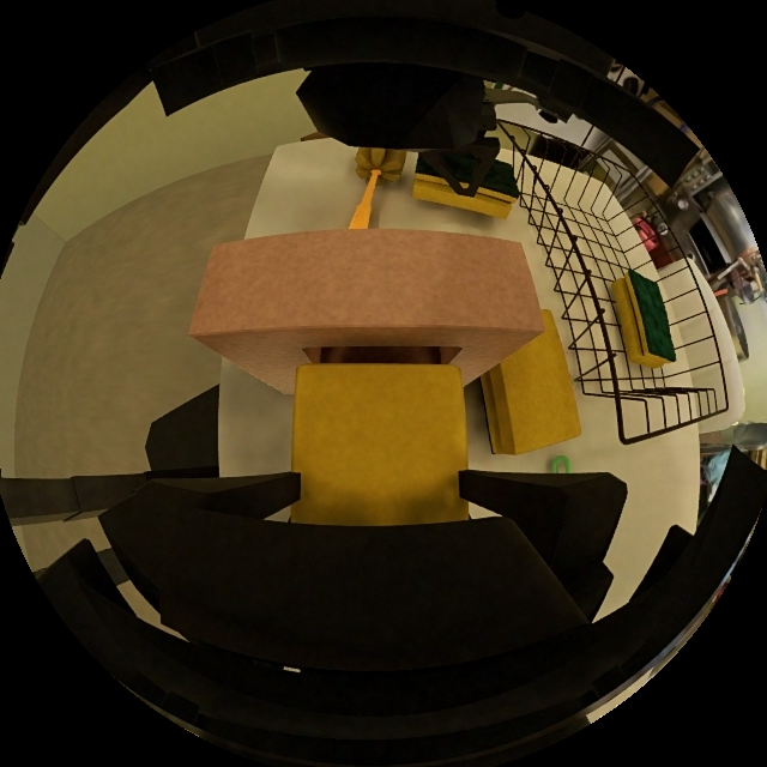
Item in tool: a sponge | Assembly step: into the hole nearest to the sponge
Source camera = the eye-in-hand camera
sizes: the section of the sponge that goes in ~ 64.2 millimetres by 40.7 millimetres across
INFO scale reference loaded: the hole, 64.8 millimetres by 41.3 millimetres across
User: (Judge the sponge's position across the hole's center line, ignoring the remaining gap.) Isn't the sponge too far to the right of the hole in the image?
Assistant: No
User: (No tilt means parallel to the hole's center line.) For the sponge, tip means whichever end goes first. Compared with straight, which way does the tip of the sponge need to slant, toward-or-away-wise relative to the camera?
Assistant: Toward the camera
